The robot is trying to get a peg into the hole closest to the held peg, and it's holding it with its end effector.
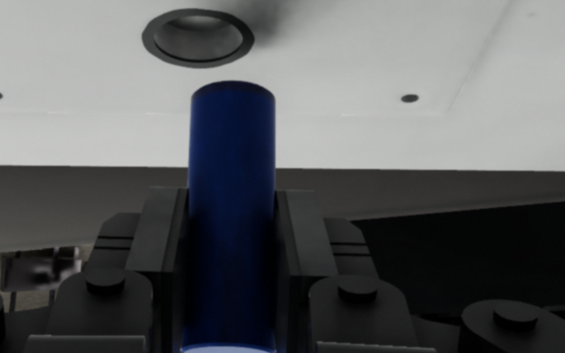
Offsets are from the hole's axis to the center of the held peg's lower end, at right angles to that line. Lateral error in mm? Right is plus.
7 mm

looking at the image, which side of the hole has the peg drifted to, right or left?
right

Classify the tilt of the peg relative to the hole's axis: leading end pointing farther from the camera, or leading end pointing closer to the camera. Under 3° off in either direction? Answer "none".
none

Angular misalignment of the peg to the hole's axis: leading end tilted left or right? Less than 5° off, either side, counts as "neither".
neither

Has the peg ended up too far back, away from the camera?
Yes

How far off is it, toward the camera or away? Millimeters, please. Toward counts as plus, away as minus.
-3 mm

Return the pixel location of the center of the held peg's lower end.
[233, 98]

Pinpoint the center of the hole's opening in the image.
[198, 40]

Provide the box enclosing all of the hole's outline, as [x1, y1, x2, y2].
[153, 16, 242, 62]

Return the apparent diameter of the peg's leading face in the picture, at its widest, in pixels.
85

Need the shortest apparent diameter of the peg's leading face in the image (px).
38

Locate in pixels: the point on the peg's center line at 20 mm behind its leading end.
[231, 196]

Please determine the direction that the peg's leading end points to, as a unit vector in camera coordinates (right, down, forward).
[0.04, -0.93, 0.36]

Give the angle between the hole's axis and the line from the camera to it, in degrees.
59

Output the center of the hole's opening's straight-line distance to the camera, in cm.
17.5 cm

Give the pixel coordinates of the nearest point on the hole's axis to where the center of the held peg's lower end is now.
[197, 90]

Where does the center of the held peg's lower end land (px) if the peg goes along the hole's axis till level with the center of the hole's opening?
[233, 49]
